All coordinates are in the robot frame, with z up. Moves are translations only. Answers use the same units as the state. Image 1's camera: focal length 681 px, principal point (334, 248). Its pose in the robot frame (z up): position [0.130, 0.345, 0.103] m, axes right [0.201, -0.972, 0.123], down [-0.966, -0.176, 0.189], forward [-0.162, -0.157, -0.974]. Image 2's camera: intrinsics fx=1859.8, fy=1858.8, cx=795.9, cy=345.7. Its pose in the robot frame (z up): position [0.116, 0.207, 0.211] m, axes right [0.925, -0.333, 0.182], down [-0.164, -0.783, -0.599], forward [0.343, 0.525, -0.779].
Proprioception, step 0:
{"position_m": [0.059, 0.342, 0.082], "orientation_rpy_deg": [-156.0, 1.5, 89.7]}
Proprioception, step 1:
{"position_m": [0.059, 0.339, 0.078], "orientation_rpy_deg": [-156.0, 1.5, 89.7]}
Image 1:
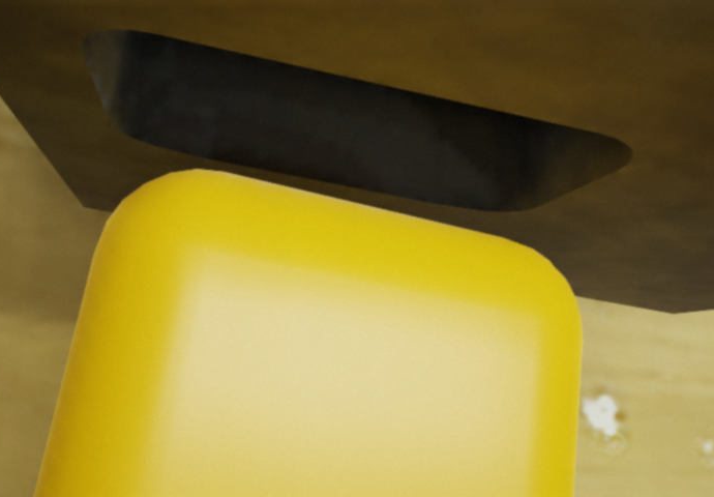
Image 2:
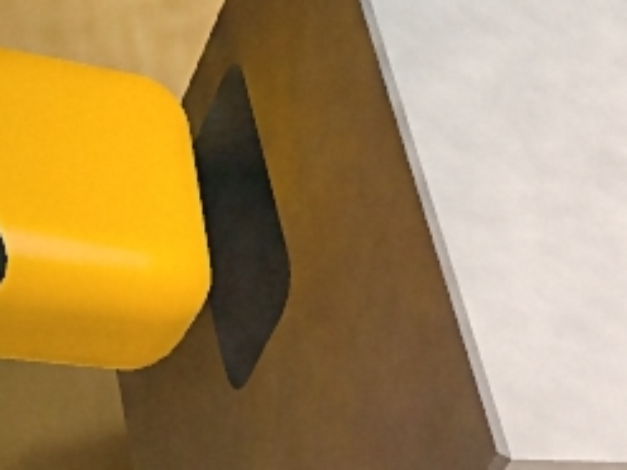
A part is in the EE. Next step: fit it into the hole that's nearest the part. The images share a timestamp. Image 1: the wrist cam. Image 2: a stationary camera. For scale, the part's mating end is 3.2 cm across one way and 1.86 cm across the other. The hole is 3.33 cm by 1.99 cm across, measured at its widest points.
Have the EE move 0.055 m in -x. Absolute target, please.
[0.004, 0.339, 0.078]
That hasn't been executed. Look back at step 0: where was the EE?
[0.059, 0.342, 0.082]
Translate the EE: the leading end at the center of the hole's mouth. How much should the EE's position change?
[0.005, 0.001, -0.002]
